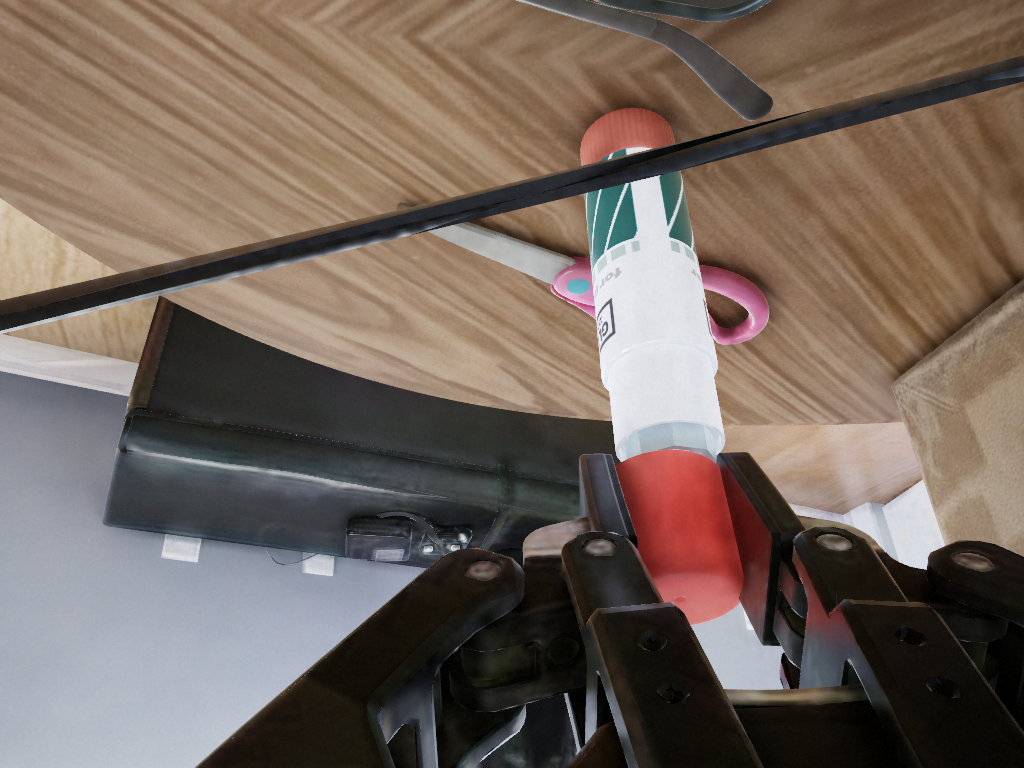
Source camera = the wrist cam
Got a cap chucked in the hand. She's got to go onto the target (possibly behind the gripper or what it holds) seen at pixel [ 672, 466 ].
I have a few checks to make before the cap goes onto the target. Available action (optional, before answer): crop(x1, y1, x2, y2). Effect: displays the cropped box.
crop(520, 370, 790, 640)
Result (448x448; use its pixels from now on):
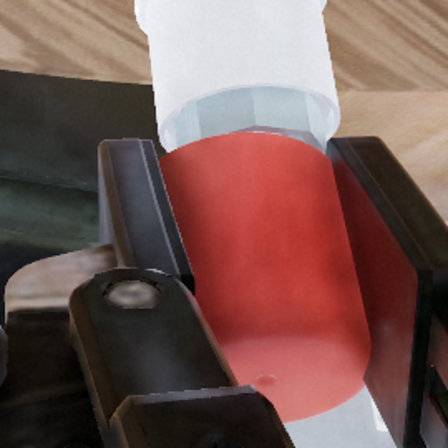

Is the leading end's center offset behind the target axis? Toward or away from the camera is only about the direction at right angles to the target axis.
Yes

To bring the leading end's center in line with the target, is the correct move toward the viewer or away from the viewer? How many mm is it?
2.7 mm toward

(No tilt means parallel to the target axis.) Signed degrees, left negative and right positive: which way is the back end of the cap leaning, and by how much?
+2°

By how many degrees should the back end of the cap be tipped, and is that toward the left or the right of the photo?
2°, toward the left.

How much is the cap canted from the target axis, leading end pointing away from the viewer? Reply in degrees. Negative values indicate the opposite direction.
+9

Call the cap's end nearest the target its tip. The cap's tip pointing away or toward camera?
away
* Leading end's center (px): (234, 192)
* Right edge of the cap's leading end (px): (337, 178)
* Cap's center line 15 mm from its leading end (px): (251, 294)
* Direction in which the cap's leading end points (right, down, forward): [-0.01, -0.74, 0.67]
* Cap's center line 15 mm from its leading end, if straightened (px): (248, 303)
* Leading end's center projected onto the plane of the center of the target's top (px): (231, 172)
